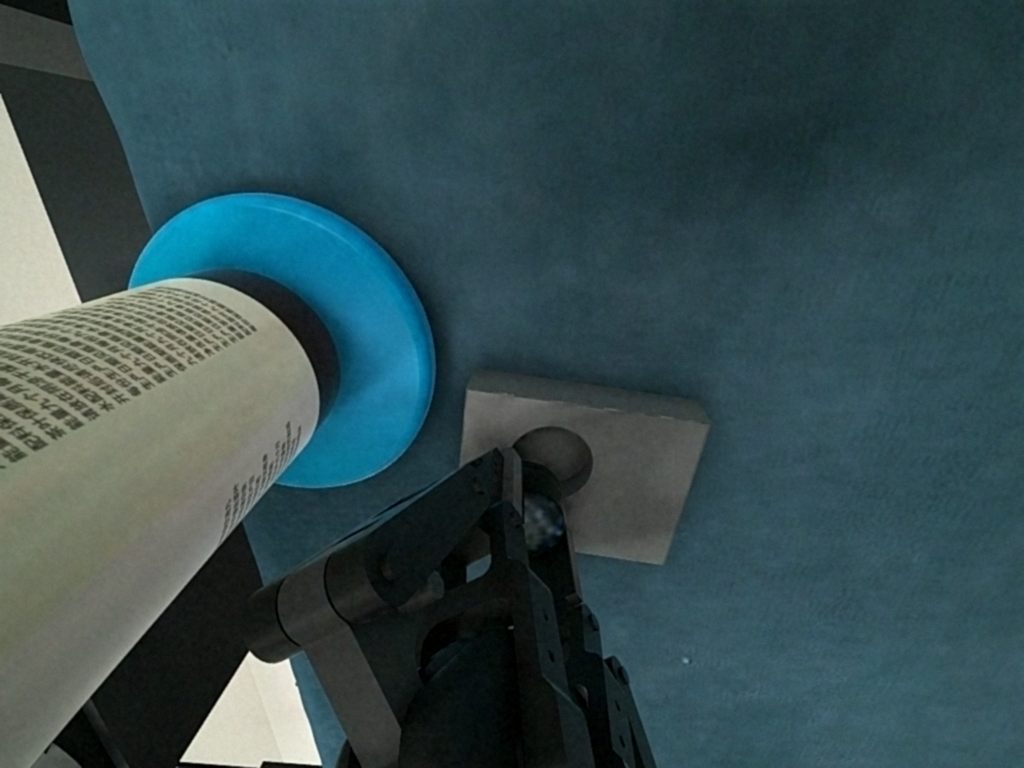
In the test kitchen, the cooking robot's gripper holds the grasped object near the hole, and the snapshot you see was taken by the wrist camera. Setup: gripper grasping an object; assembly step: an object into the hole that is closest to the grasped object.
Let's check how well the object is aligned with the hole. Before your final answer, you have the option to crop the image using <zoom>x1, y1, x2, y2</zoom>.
<zoom>410, 410, 620, 620</zoom>
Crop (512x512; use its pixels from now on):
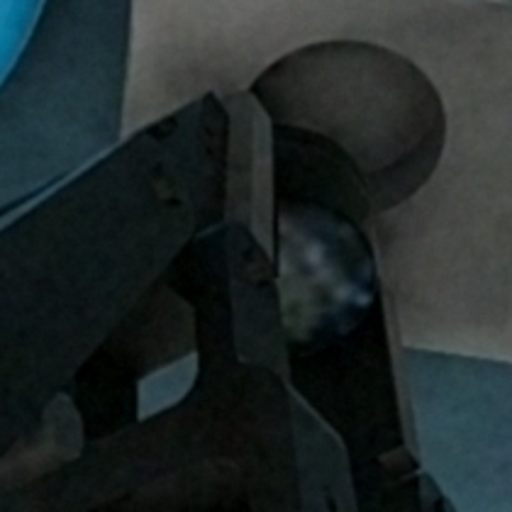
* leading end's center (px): (274, 202)
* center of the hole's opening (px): (339, 133)
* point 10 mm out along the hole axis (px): (338, 171)
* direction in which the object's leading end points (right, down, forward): [0.04, -0.42, 0.91]
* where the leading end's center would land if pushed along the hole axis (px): (275, 196)
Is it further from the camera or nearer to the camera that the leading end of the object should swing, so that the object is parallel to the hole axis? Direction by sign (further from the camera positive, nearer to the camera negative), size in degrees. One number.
1
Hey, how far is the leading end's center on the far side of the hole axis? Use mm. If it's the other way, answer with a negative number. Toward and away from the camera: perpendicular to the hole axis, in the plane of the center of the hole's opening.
12.6
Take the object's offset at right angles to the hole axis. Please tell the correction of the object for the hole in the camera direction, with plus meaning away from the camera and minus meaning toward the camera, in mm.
-12.6 mm
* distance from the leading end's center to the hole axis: 15.8 mm
